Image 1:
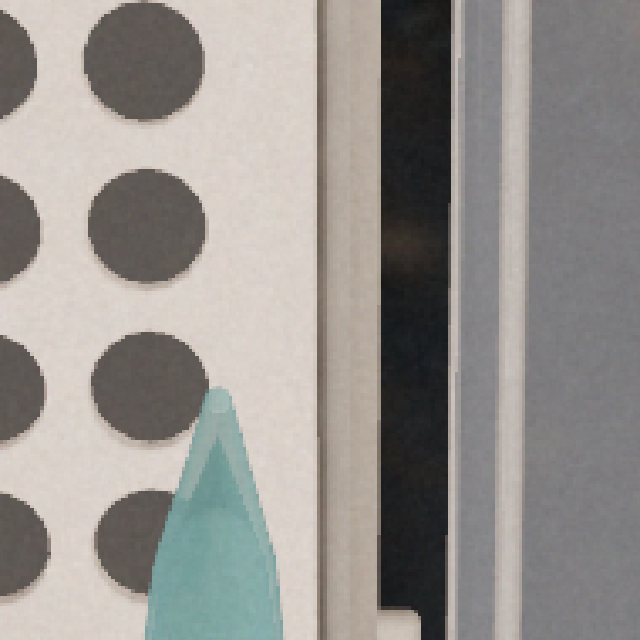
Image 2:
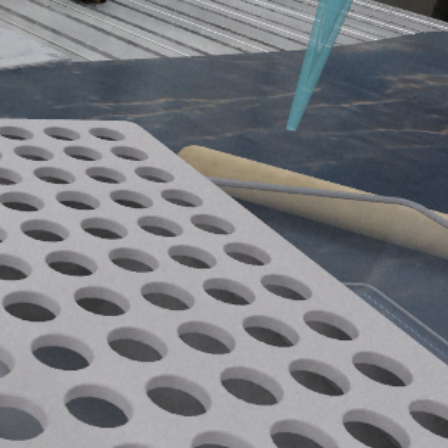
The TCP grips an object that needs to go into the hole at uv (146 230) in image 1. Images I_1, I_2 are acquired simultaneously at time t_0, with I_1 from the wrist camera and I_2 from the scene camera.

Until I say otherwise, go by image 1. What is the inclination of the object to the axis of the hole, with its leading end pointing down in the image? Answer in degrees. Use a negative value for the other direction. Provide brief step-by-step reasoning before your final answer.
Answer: Leading end at x=218, y=400
30 mm back along its center line: x=215, y=564
If it were straight, that would be at x=218, y=546
The difference has a component of 18.2 px down in the image
At about 19.4 px/mm, that's 18.2 / 19.4 = 0.9 mm
Its tail end leans asin(0.9 / 30) = 2° that way, so its leading end points up in the image
=> -2

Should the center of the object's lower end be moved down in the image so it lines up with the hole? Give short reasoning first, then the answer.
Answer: Leading end at x=218, y=400, hole at x=146, y=230
Gap along the axis ≈ 19.6 mm
Pushed straight in, it lands at x=218, y=326
Its miss has a component of 96.2 px down in the image
Scale that way ≈ 15.41 px/mm
Offset = 96.2 / 15.41 = 6.2 mm
=> no

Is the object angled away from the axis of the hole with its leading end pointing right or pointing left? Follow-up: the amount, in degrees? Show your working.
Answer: Leading end at x=218, y=400
30 mm back along its center line: x=215, y=564
If it were straight, that would be at x=218, y=546
The difference has a component of 2.7 px left
At about 20.14 px/mm, that's 2.7 / 20.14 = 0.1 mm
Its tail end leans asin(0.1 / 30) = 0° that way
=> 0°
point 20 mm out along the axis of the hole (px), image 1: x=139, y=296
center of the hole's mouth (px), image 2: x=212, y=223
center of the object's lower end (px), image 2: x=291, y=128
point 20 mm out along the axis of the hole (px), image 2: x=245, y=112
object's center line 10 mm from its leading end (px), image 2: x=312, y=66
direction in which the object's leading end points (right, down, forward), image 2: [-0.15, 0.84, 0.52]
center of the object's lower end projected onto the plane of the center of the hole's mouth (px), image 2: x=255, y=239

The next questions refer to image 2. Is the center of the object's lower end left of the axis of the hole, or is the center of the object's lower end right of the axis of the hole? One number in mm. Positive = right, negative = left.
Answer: 7.5

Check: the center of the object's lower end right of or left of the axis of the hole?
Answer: right
